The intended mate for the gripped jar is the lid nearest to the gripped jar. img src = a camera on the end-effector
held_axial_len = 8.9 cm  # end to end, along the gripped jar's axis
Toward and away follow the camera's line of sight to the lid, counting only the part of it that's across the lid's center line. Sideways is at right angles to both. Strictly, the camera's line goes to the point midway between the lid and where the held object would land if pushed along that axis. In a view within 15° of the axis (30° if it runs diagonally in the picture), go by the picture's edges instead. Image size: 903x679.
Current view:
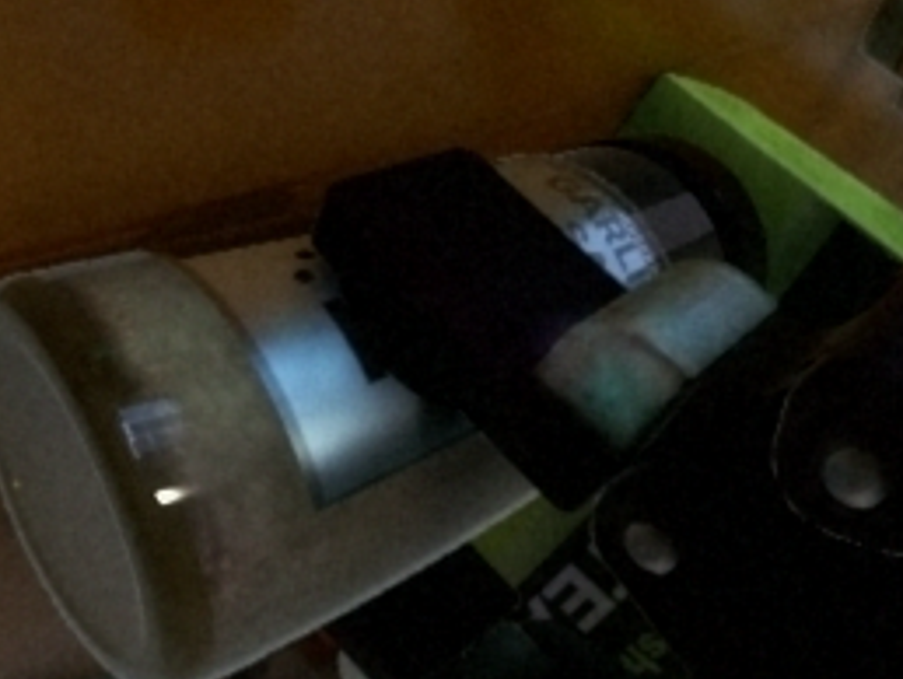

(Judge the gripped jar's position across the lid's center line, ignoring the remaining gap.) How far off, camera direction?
9.0 mm too close to the camera.
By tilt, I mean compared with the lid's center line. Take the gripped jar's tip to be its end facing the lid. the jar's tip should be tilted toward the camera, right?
no
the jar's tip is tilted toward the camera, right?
yes
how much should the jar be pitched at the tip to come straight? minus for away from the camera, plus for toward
-6°
